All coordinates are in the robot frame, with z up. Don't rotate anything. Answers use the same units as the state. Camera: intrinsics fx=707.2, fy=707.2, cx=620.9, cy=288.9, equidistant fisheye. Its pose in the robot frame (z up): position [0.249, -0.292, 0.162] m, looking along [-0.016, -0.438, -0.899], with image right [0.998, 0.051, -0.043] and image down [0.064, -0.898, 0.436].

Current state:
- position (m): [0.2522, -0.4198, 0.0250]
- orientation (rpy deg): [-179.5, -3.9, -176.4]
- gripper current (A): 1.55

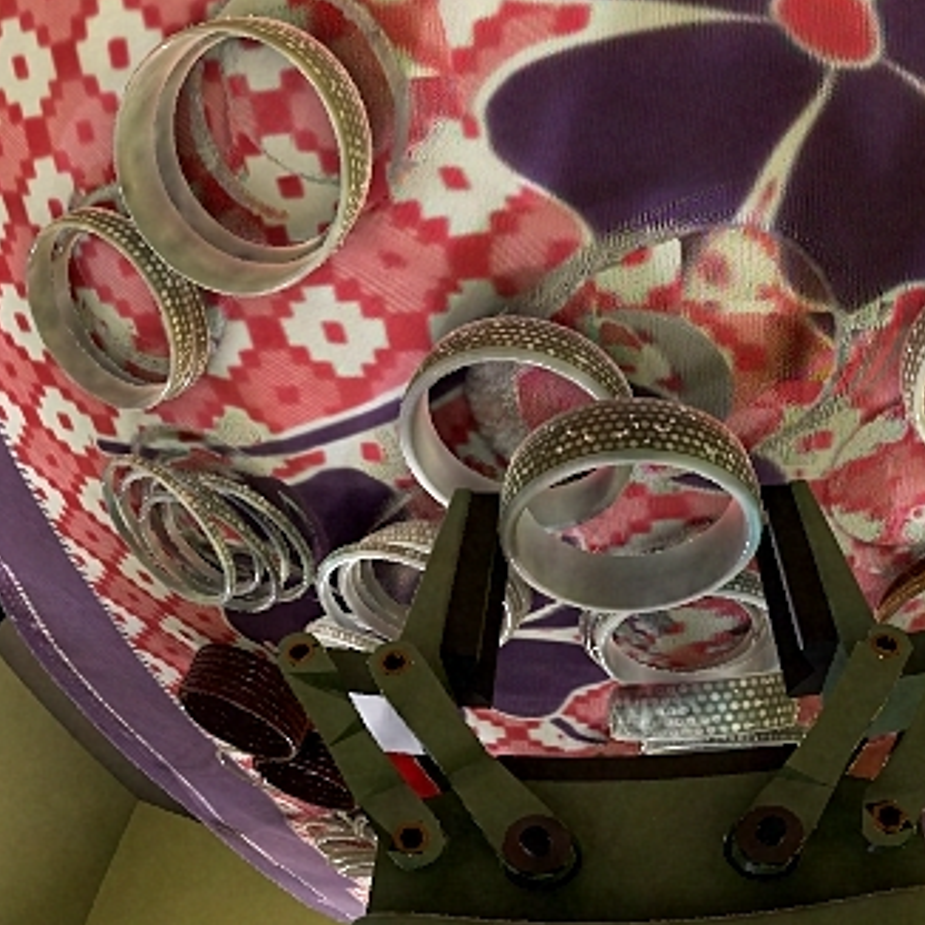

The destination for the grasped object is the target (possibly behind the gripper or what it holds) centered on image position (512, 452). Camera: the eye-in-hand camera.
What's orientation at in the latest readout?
[-179.5, -3.9, -176.4]
